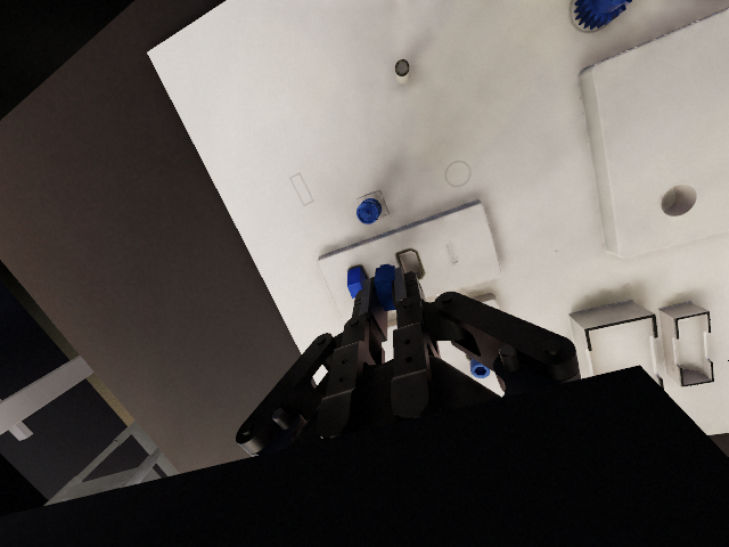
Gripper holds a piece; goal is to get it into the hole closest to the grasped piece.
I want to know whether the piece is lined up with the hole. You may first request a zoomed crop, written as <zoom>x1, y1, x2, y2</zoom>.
<zoom>320, 220, 440, 340</zoom>
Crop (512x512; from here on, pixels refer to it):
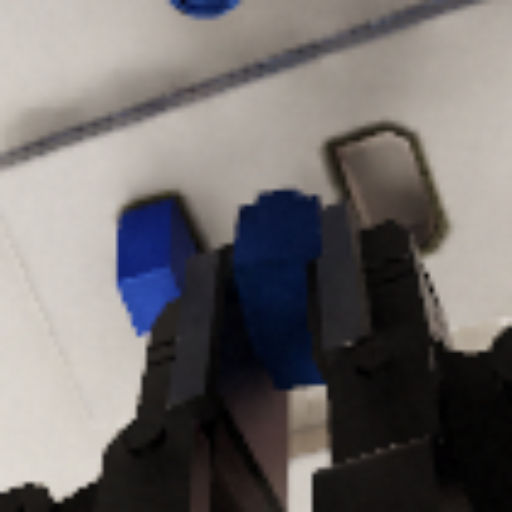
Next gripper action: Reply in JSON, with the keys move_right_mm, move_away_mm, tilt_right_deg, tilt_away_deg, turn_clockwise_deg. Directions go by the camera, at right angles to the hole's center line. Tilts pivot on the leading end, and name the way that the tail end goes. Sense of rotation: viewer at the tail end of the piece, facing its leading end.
{"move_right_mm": 14.0, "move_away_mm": -4.7, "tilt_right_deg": -5, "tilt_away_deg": -6, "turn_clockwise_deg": -10}
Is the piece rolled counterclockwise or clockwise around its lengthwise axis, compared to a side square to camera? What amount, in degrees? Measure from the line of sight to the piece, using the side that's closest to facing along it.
10.5 degrees counterclockwise
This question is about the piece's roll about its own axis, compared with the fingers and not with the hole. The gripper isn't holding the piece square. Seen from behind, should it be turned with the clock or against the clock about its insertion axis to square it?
It should be turned against the clock.
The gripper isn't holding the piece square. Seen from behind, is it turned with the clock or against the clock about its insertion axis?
It's turned with the clock.
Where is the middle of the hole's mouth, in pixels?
(388, 194)
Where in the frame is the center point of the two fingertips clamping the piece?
(296, 305)
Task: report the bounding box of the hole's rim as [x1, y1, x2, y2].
[334, 134, 436, 258]
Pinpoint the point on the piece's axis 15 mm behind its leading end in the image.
(291, 285)
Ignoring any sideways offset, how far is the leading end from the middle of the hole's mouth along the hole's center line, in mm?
11 mm
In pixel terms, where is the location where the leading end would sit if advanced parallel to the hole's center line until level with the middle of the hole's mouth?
(297, 212)
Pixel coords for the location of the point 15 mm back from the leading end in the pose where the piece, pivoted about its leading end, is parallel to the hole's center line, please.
(283, 274)
